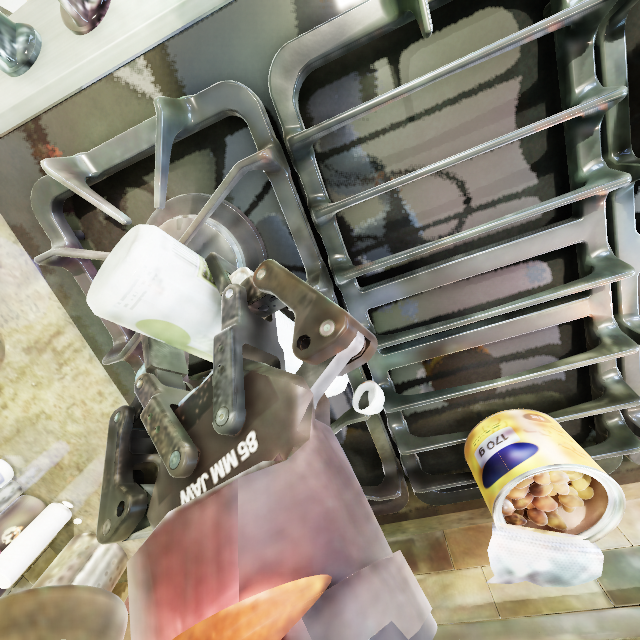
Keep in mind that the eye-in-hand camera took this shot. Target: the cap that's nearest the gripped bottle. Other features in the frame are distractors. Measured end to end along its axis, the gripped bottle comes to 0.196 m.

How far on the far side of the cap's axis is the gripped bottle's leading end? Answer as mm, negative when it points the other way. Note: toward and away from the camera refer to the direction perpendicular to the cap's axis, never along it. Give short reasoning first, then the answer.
Leading end at (336, 381), cap at (364, 395)
Gap along the axis ≈ 26.2 mm
Pushed straight in, it lands at (356, 393)
Its miss has a component of 7.8 px to the far side
Scale that way ≈ 0.66 px/mm
Offset = 7.8 / 0.66 = 11.8 mm
So: 11.8

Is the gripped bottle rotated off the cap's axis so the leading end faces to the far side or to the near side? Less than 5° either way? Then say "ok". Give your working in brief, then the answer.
If it were straight, the gripped bottle would be seen about 57° from end-on
It's seen about 39° from end-on
Its tail end leans 57 - 39 = 18° to the near side, so its leading end points to the far side
So: Far side

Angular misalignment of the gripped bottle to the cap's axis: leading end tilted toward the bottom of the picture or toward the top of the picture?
Up

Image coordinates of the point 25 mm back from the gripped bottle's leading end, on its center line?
(320, 372)

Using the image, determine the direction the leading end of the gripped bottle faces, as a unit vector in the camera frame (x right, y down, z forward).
[0.60, 0.43, 0.68]

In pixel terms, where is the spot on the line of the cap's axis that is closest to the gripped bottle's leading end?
(344, 383)

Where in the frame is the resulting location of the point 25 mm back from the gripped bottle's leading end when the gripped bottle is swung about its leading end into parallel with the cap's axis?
(316, 368)
